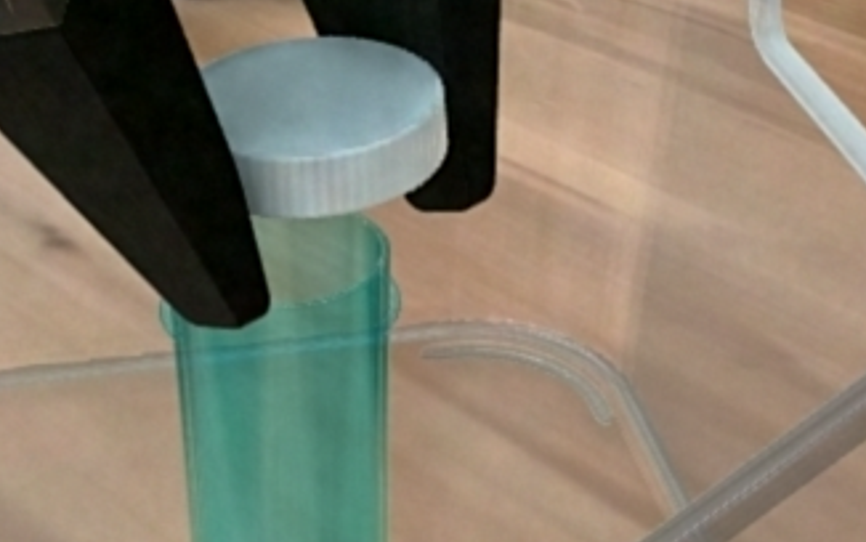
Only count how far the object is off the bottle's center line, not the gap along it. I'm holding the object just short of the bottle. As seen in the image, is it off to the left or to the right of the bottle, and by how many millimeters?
To the right, 4 mm
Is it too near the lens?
Yes
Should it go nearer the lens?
No
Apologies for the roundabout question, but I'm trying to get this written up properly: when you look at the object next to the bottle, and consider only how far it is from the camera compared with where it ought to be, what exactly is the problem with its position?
It's too close to the camera
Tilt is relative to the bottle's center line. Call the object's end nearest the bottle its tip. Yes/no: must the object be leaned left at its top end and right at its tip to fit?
no
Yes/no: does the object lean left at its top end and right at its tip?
yes
